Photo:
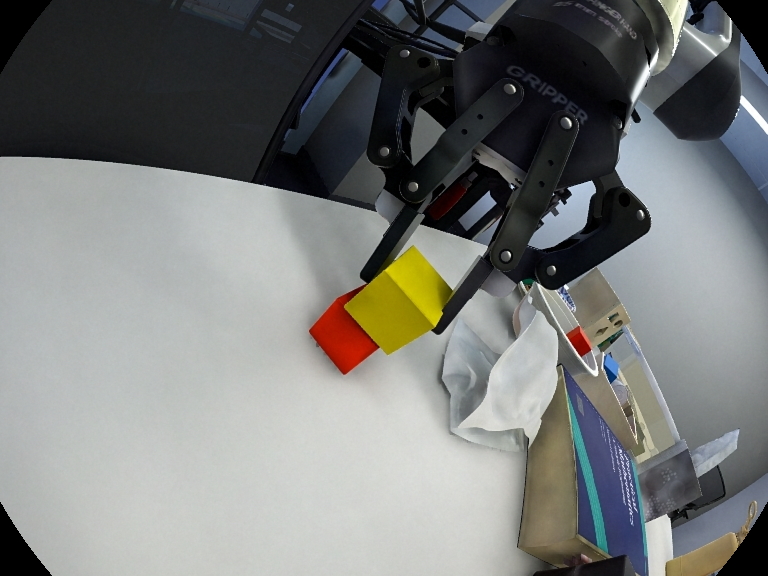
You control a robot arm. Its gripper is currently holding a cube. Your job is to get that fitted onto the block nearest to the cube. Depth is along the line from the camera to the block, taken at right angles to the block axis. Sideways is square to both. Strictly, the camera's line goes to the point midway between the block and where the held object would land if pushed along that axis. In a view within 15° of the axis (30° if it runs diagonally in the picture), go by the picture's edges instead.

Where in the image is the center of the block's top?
(374, 311)
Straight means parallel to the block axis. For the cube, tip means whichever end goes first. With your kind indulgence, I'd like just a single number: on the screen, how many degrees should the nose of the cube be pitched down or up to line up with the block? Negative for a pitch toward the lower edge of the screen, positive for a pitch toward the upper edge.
-3°
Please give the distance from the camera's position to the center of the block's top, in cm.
14.7 cm
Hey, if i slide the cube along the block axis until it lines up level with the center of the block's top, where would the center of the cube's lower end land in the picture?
(376, 318)
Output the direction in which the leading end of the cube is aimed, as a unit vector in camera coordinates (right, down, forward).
[-0.61, 0.51, 0.61]
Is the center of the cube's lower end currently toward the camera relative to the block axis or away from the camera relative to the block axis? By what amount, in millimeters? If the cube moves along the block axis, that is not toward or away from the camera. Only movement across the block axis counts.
Toward, 1.9 mm
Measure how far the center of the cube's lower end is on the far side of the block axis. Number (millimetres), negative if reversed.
-1.9
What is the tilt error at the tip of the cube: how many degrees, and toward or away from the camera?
5° away from the camera
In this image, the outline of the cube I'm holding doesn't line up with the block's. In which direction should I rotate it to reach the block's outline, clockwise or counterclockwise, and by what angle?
Clockwise, 8°.
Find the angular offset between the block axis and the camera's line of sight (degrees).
53°
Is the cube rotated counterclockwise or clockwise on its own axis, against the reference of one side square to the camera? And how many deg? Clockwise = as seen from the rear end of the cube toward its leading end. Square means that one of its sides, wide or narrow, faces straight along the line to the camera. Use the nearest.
Counterclockwise, 8°
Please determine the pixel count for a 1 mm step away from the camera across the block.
1.2
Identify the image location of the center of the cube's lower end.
(380, 314)
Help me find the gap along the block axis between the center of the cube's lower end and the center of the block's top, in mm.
3.0 mm
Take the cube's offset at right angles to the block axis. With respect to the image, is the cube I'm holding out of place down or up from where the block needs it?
down
